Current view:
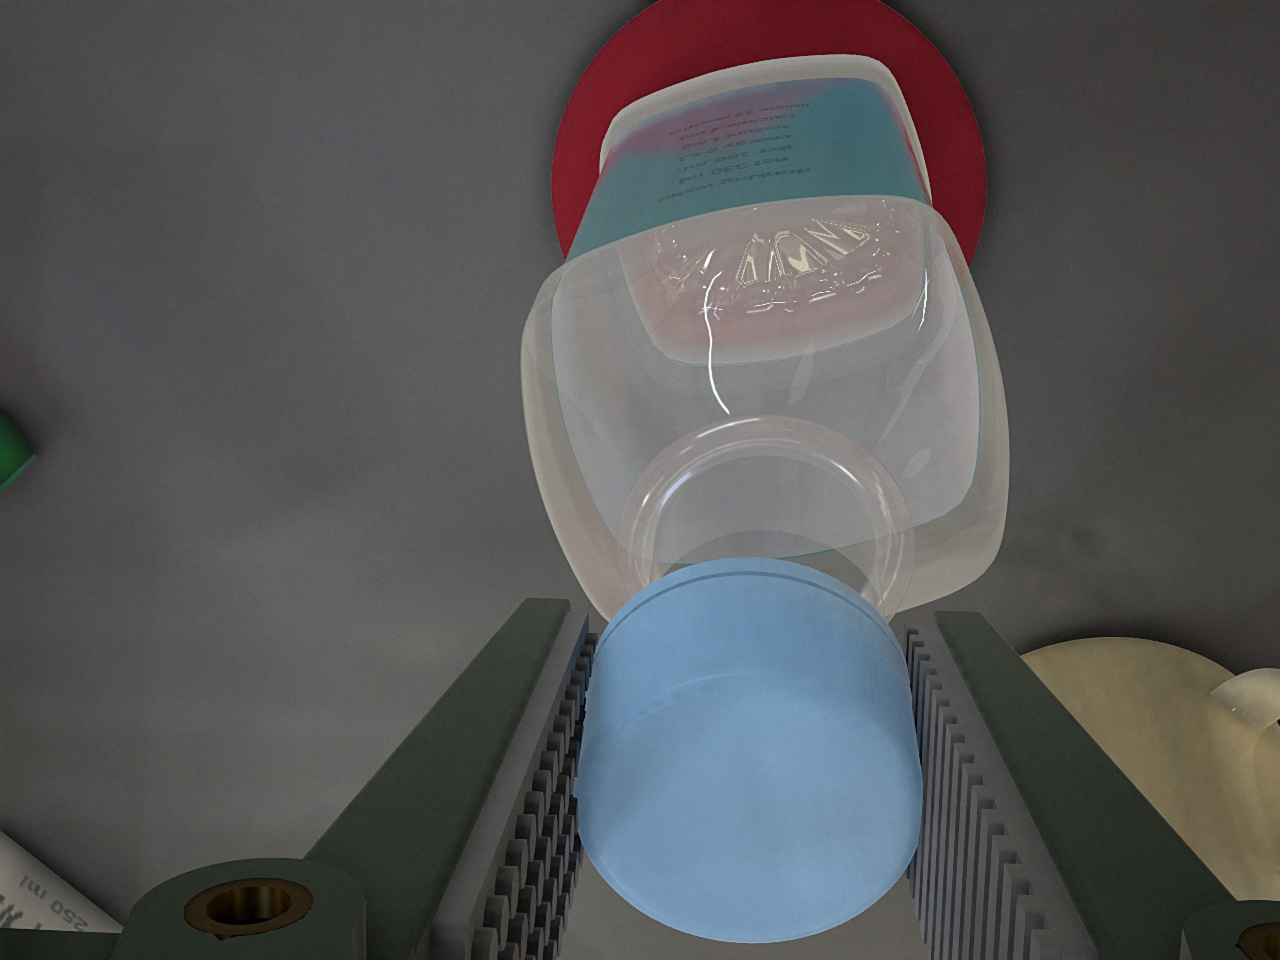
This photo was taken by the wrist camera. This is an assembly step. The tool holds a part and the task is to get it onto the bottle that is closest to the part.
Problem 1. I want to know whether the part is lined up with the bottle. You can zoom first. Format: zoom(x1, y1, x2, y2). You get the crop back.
zoom(500, 360, 1100, 960)
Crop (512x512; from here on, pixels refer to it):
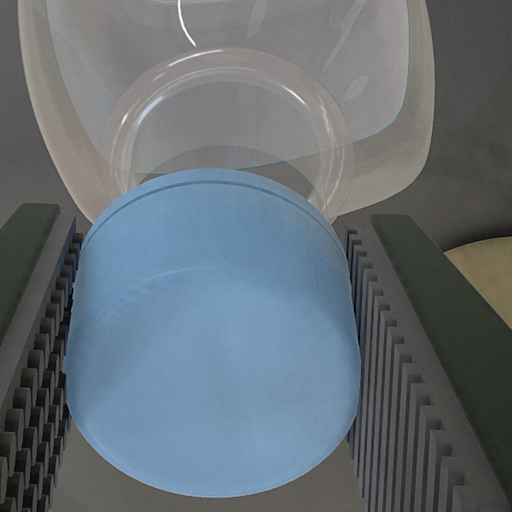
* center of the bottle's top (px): (225, 166)
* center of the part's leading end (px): (211, 283)
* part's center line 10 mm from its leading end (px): (211, 338)
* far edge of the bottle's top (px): (223, 273)
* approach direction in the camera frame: [0.08, -0.45, 0.89]
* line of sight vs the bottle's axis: 29.5°
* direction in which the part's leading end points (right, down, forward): [0.07, -0.47, 0.88]
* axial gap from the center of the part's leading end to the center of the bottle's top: 24.4 mm
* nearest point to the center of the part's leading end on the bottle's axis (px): (225, 271)
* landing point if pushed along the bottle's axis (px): (214, 177)

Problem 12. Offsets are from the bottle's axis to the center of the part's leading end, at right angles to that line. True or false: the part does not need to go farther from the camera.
True

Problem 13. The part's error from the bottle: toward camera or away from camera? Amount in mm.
Away from camera, 1.7 mm.

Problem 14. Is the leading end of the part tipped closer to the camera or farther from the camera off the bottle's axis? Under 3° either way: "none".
none

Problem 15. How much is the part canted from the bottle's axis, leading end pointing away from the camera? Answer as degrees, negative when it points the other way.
-1.2

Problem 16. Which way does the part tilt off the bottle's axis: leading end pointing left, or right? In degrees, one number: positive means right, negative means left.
-0.7
